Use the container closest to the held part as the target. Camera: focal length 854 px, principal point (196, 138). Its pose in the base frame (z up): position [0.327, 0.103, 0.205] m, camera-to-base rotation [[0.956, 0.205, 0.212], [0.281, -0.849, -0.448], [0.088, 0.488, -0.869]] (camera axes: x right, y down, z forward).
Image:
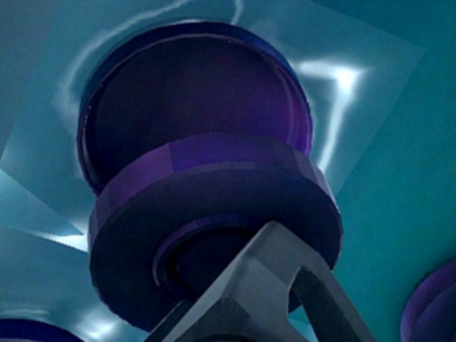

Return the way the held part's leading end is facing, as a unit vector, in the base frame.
[-0.11, 0.16, -0.98]
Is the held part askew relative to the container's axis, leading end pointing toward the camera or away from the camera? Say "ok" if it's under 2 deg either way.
toward
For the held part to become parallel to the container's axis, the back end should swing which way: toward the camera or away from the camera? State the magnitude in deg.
11 deg toward
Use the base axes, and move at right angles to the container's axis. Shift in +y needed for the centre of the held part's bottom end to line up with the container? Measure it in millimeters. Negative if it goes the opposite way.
-0.1
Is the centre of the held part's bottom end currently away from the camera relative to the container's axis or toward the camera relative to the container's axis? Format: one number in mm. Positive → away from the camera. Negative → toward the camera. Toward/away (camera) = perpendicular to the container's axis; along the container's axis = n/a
-0.1
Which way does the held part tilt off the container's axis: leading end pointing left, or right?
left
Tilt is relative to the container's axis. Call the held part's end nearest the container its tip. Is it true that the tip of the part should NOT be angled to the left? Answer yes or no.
yes
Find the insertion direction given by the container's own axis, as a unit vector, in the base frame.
[0.00, 0.00, -1.00]
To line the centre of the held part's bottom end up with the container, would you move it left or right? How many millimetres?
0.0 mm
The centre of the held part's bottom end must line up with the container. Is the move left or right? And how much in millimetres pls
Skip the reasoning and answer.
0.0 mm
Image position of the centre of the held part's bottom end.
(210, 222)
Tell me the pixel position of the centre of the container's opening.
(196, 143)
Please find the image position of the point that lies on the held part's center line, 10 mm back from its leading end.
(217, 254)
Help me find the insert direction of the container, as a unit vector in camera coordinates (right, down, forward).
[-0.09, -0.49, 0.87]
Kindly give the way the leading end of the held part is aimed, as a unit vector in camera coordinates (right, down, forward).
[-0.15, -0.64, 0.76]
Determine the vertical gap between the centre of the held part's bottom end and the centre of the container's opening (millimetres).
35.8
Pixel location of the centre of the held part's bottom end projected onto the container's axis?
(210, 222)
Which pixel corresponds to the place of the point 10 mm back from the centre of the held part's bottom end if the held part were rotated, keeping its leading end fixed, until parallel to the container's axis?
(215, 248)
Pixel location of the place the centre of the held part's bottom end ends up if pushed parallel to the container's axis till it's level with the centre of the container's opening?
(196, 143)
